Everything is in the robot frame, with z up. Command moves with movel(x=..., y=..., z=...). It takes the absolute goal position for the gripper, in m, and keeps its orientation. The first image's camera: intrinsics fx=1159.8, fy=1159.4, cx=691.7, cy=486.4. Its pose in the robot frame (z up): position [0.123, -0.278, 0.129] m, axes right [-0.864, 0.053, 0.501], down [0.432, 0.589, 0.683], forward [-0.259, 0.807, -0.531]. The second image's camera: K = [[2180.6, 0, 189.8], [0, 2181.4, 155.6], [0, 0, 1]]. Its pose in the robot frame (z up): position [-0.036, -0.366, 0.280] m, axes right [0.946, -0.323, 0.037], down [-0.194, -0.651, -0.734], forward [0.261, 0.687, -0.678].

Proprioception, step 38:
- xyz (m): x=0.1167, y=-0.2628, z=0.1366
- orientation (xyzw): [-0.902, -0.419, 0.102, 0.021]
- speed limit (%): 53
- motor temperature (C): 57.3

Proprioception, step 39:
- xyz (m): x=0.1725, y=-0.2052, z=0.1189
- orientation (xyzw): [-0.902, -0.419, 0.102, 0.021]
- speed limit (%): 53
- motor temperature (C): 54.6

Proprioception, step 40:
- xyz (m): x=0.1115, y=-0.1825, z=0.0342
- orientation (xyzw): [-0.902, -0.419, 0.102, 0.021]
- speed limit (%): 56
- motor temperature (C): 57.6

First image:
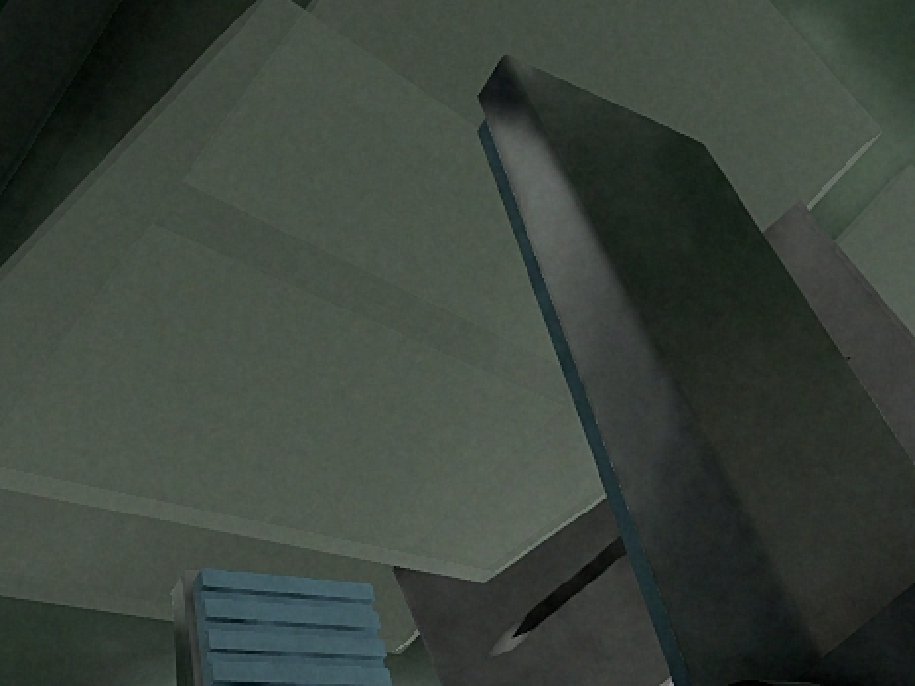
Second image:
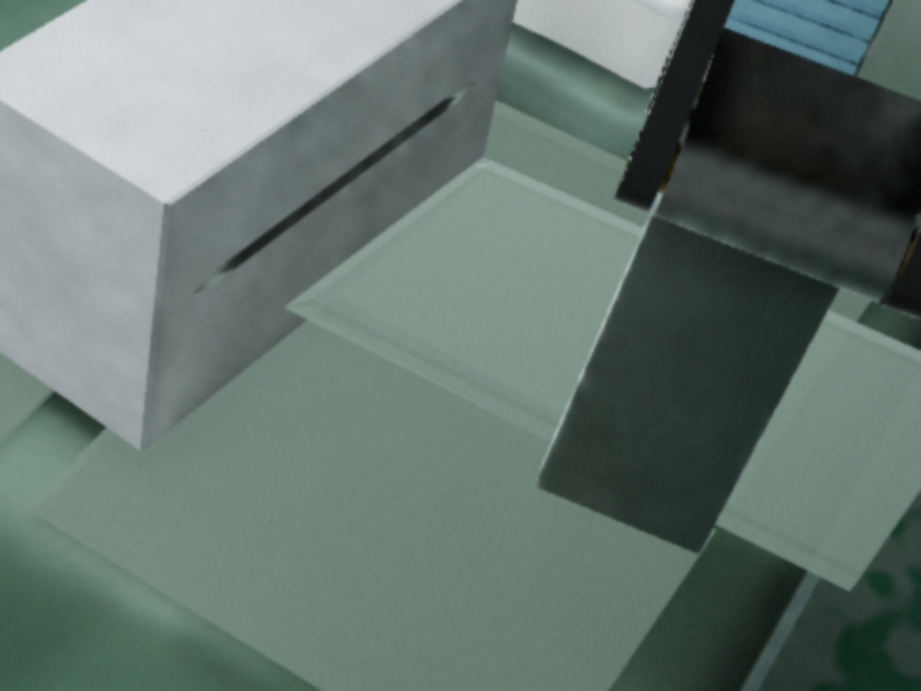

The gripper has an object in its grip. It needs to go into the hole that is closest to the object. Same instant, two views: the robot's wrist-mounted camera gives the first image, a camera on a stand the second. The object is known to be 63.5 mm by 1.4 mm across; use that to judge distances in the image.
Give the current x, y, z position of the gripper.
x=0.1115, y=-0.1825, z=0.0342
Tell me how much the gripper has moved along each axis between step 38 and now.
x=-0.0052, y=0.0803, z=-0.1024
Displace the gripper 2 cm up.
movel(x=0.1115, y=-0.1825, z=0.0542)
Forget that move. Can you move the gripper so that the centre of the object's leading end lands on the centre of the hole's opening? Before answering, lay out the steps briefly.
Now at x=0.1115, y=-0.1825, z=0.0342
Move by x=-0.0029, y=0.0126, z=-0.0001
x: 0.1115 - 0.0029 = 0.1086
y: -0.1825 + 0.0126 = -0.1699
z: 0.0342 - 0.0001 = 0.0341
Final answer: movel(x=0.1086, y=-0.1699, z=0.0341)
